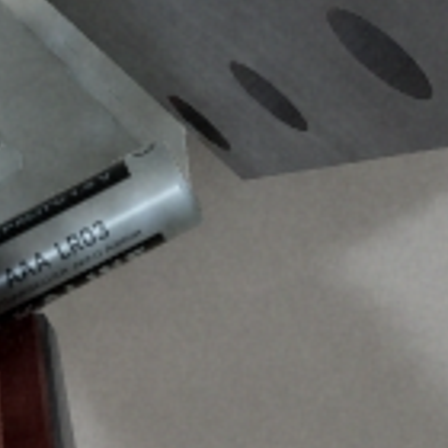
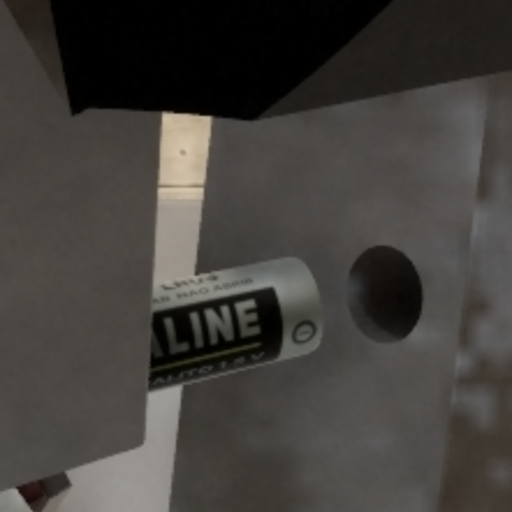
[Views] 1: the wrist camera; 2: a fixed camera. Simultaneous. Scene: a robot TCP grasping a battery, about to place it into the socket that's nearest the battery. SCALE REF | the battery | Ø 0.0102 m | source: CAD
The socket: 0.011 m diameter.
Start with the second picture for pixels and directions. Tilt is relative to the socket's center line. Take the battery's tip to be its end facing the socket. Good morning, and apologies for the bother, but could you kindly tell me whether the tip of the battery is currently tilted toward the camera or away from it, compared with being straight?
Toward
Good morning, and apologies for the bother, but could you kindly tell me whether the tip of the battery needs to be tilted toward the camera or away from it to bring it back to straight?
Away
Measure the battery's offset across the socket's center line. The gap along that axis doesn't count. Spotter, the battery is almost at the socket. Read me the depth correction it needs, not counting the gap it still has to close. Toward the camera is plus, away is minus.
+0.6 mm
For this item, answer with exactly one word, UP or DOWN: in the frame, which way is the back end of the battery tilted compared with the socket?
DOWN
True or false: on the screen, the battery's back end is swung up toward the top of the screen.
False
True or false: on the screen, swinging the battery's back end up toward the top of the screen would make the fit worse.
False
